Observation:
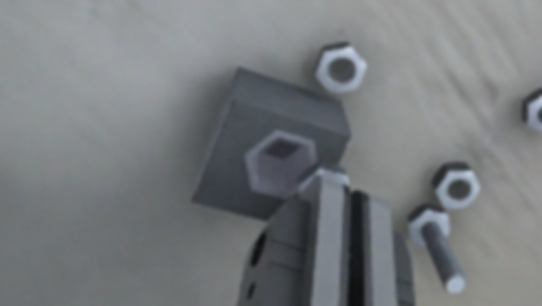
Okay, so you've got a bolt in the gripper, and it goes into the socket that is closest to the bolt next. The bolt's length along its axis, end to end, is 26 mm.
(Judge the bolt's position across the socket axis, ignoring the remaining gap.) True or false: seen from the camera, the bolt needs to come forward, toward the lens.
True
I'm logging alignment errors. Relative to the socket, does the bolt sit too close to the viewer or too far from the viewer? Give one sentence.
It sits too far from the viewer.
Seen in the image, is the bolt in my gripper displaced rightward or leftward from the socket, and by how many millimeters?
Rightward, 8.7 mm
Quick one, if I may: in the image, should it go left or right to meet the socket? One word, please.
left
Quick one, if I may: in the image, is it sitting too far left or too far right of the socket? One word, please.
right
